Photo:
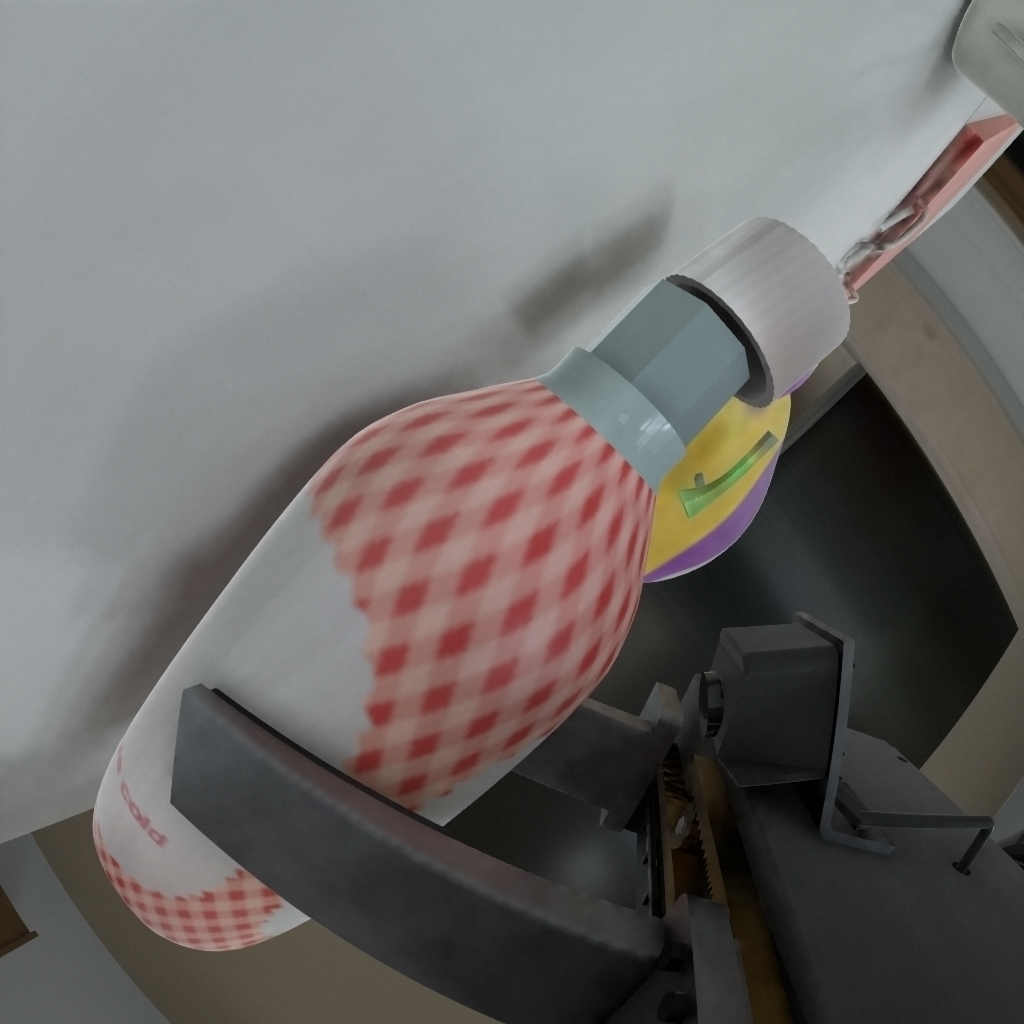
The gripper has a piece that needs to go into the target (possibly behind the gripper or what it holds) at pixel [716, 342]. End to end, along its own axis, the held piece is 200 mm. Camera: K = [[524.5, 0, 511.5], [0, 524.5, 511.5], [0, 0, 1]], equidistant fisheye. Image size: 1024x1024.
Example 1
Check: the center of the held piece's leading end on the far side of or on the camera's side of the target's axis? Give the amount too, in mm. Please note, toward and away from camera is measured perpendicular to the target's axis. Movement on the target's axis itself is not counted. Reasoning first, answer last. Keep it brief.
Leading end at (697, 330), target at (716, 342)
Gap along the axis ≈ 2.5 mm
Pushed straight in, it lands at (707, 322)
Its miss has a component of 5.2 px towards the camera
Scale that way ≈ 2.01 px/mm
Offset = 5.2 / 2.01 = 2.6 mm
So: camera's side, 2.6 mm
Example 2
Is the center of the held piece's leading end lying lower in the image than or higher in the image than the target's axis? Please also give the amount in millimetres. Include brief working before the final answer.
Leading end at (697, 330), target at (716, 342)
Gap along the axis ≈ 2.5 mm
Pushed straight in, it lands at (707, 322)
Its miss has a component of 21.1 px up in the image
Scale that way ≈ 5.46 px/mm
Offset = 21.1 / 5.46 = 3.9 mm
So: higher, 3.9 mm
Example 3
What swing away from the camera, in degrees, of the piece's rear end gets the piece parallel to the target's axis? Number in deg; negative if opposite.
-1
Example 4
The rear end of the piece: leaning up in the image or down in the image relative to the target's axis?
down
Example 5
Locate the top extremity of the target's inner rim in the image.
(671, 286)
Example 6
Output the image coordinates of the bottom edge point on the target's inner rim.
(758, 399)
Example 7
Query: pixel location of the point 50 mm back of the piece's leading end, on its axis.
(506, 528)
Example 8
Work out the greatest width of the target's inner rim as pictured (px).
141 px
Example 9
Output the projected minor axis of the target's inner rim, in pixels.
52 px
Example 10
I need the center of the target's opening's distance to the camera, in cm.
10.2 cm
